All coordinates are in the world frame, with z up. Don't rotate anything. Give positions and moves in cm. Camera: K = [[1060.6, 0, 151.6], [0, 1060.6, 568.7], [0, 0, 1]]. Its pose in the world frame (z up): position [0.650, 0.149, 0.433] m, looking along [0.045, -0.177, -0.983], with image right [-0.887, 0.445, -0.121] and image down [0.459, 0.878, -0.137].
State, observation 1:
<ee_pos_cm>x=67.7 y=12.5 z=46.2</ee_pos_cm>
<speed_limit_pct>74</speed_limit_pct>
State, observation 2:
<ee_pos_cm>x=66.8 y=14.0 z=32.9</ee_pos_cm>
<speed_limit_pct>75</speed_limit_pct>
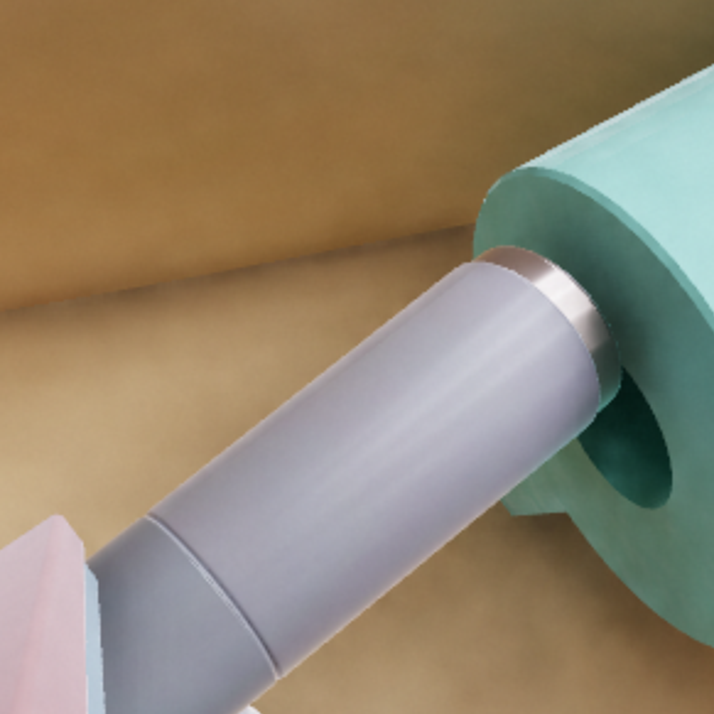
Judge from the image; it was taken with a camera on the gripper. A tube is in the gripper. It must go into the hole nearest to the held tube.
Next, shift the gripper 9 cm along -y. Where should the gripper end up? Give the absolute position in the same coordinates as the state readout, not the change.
x=66.8 y=5.0 z=32.9
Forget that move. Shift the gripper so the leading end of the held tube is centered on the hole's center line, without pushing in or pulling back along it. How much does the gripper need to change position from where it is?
x=0.0 y=1.1 z=-1.1
